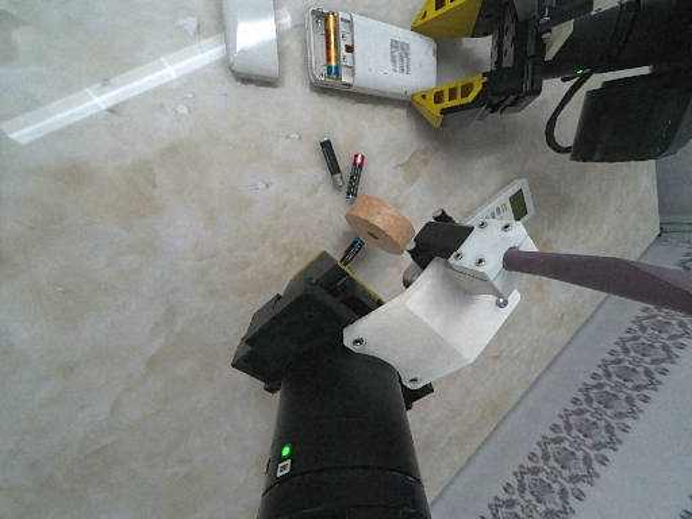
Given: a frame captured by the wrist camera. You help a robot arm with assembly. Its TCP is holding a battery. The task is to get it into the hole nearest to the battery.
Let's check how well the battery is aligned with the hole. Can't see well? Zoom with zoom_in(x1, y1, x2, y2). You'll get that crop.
zoom_in(300, 190, 440, 330)
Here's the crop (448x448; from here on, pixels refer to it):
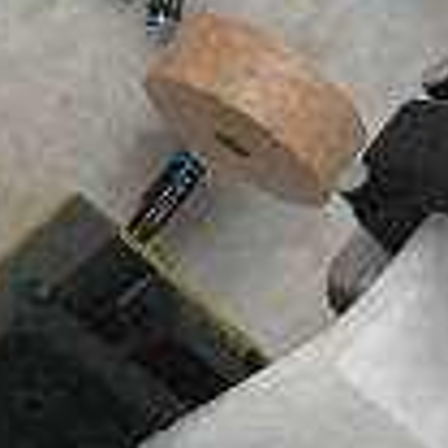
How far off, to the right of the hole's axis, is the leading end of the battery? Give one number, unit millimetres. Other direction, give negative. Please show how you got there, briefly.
Leading end at [193, 160], hole at [231, 144]
Gap along the axis ≈ 7.1 mm
Pushed straight in, it lands at [208, 138]
Its miss has a component of 23.0 px to the left
Scale that way ≈ 3.9 px/mm
Offset = 23.0 / 3.9 = 5.9 mm
Answer: -5.9
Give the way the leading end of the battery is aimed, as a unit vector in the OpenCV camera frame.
[0.61, -0.79, 0.13]
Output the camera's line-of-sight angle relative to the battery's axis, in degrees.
77°
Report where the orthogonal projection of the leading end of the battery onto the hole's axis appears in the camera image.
[216, 167]
